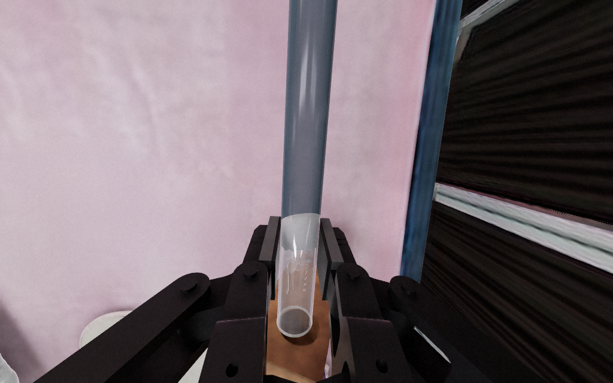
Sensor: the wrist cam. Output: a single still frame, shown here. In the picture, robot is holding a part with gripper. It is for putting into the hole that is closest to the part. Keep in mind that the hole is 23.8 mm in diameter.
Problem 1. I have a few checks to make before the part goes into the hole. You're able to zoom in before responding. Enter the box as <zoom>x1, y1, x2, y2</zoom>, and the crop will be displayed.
<zoom>180, 203, 360, 383</zoom>
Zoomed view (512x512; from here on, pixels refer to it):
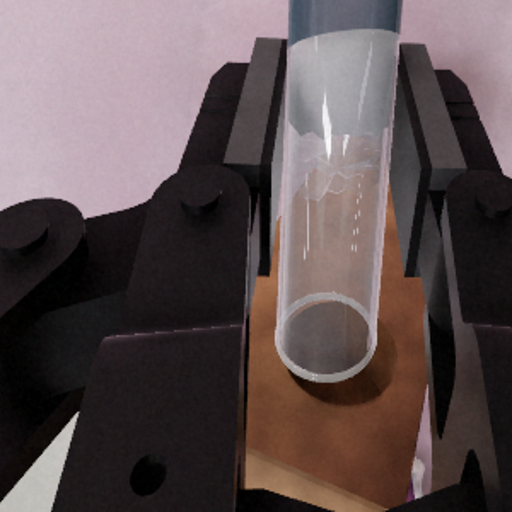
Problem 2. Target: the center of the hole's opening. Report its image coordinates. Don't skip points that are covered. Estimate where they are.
(340, 348)
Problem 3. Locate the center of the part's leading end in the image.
(326, 337)
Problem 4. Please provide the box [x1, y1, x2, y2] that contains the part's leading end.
[274, 297, 376, 384]
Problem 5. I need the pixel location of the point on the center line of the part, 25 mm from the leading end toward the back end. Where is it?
(332, 230)
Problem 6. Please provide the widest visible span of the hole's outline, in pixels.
118 px
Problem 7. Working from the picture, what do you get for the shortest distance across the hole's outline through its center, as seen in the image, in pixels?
101 px
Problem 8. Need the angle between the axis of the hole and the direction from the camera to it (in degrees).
43°
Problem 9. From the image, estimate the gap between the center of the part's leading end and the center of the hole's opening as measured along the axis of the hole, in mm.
2 mm
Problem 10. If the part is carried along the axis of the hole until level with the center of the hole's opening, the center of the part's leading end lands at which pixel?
(324, 345)
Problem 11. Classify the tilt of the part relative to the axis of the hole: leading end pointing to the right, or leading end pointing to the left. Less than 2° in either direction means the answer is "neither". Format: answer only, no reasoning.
Right
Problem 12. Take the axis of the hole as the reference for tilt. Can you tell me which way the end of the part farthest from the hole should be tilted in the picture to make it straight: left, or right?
Right
